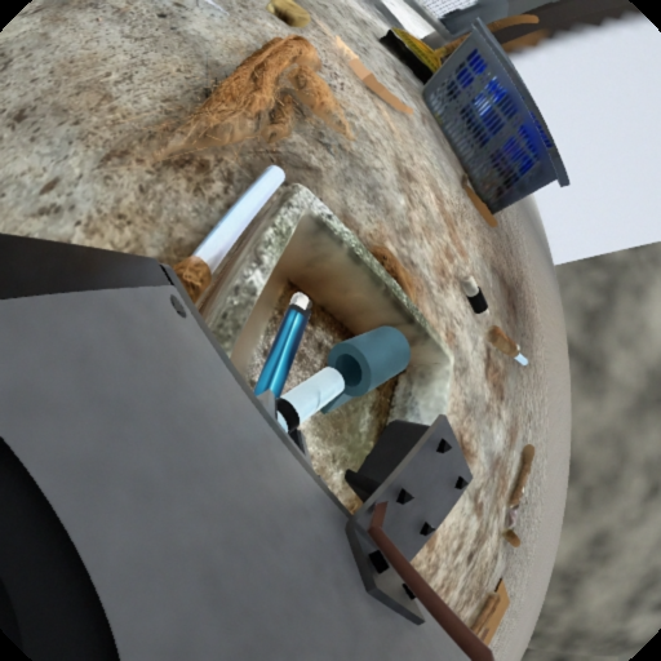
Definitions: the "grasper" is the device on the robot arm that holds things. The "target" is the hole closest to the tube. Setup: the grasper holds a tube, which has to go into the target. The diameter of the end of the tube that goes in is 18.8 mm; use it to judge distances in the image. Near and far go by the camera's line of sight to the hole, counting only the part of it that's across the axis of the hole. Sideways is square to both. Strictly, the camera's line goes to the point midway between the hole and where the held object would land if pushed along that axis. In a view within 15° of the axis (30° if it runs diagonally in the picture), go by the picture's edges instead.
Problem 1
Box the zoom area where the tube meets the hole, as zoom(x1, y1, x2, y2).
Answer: zoom(240, 310, 390, 460)
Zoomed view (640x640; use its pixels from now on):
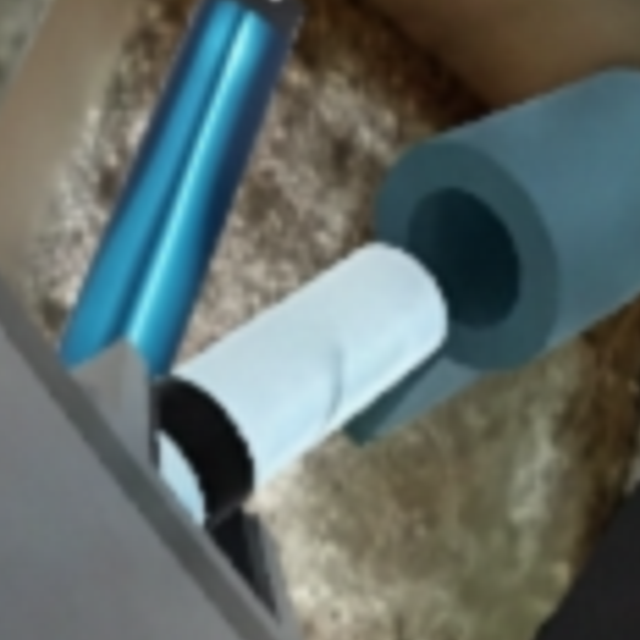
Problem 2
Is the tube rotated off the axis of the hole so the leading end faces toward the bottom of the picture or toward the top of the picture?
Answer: up
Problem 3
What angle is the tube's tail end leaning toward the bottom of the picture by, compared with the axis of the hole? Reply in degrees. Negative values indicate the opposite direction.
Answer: 7.5
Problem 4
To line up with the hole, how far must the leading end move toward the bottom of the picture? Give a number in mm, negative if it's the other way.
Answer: -1.2
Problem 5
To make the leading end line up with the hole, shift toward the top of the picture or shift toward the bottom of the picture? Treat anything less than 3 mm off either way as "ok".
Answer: ok
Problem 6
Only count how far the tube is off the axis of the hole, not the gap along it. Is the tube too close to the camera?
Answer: No.
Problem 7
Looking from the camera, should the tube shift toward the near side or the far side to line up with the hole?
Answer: Near side
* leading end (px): (396, 300)
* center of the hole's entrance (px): (462, 259)
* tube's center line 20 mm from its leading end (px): (309, 363)
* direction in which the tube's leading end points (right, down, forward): [0.61, -0.33, 0.72]
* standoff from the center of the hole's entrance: 4.4 mm
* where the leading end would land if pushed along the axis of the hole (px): (416, 290)
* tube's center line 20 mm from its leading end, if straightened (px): (299, 347)
